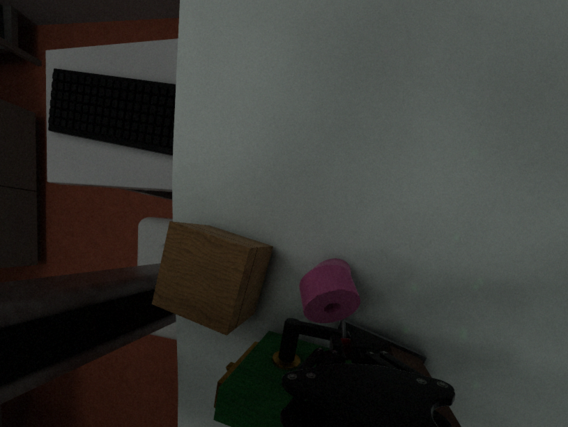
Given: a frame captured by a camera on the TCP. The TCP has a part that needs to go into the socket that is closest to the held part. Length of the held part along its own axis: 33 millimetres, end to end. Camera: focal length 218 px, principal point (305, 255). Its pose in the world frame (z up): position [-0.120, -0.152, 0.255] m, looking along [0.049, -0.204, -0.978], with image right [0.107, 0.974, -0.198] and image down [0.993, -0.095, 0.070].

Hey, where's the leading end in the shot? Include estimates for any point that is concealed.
(343, 319)
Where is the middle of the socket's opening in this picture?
(332, 308)
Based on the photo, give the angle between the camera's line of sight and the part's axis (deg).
76°
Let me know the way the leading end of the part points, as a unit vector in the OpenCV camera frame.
[0.05, -0.86, 0.50]
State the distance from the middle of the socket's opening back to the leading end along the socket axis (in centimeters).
1.3 cm
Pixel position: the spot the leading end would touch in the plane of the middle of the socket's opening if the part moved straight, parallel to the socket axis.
(339, 306)
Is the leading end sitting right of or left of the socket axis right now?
Right
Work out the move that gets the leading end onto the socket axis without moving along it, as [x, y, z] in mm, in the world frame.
[1.0, -6.5, 1.2]
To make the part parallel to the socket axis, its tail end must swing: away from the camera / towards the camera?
Towards
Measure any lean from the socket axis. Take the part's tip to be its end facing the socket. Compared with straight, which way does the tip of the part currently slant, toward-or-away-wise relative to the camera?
Toward the camera
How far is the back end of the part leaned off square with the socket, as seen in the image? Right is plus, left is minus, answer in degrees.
-15°
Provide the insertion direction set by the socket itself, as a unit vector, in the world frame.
[-0.66, -0.23, -0.72]
